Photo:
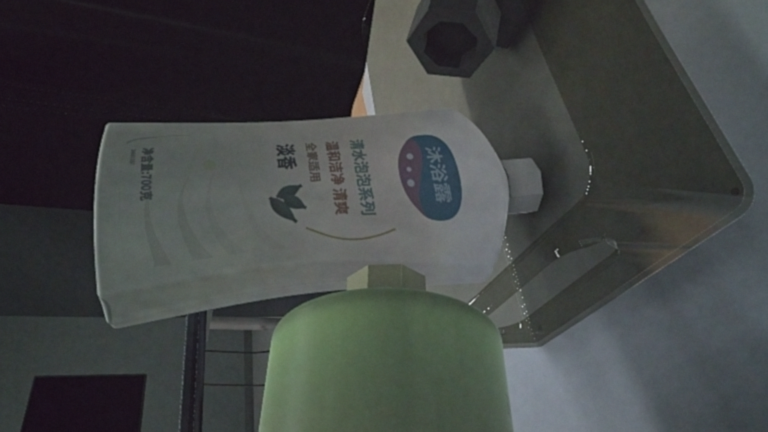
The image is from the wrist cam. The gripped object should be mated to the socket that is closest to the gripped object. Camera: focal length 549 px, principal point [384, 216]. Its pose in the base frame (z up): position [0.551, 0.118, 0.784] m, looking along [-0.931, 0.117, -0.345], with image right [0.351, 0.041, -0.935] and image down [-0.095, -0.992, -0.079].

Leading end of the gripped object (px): [386, 284]
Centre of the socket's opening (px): [449, 45]
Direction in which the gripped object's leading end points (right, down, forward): [0.01, -0.79, 0.61]
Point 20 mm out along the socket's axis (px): [444, 67]
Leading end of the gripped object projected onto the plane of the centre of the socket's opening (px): [450, 33]

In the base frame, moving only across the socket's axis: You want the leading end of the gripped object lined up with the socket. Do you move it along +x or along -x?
-x

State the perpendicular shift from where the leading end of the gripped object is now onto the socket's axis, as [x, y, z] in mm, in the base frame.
[-5.9, -3.9, -3.0]

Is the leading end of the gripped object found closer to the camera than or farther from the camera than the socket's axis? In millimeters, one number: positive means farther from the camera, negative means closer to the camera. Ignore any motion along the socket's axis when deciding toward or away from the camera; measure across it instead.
-7.5

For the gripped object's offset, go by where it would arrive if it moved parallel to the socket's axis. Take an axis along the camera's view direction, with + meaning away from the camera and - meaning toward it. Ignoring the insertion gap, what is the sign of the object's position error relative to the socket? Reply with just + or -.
-

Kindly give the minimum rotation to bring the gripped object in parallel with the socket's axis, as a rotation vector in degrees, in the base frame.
[-9, -6, -4]

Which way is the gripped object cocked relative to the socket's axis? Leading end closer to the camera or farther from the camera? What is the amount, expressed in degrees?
Farther, 1.9°

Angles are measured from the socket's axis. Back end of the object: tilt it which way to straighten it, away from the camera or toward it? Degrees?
Away from the camera, 1.9°

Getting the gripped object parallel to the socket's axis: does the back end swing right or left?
Left
